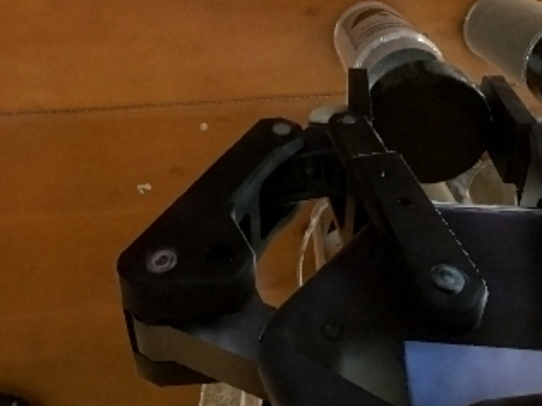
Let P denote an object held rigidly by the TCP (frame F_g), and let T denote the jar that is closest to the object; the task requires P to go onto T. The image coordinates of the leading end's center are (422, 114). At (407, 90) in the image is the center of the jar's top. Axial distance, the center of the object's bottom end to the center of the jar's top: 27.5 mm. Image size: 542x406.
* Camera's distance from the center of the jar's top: 19.5 cm

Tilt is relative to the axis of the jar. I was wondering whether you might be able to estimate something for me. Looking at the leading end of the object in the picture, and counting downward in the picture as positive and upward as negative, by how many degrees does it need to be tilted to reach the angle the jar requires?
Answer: +4°
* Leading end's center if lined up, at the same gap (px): (427, 118)

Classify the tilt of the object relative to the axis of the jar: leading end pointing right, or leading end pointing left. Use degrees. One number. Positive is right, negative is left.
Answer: 8
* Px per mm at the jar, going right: 2.3

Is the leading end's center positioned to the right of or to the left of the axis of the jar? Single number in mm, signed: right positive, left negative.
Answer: -2

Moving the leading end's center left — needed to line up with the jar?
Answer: No
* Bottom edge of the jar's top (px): (404, 132)

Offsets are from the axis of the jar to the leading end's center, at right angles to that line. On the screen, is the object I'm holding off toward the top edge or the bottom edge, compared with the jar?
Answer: top
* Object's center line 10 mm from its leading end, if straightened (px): (431, 127)
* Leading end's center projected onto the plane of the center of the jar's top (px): (402, 86)

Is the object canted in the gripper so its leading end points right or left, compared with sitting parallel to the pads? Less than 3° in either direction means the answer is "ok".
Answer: ok
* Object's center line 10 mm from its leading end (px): (426, 129)
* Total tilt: 9°
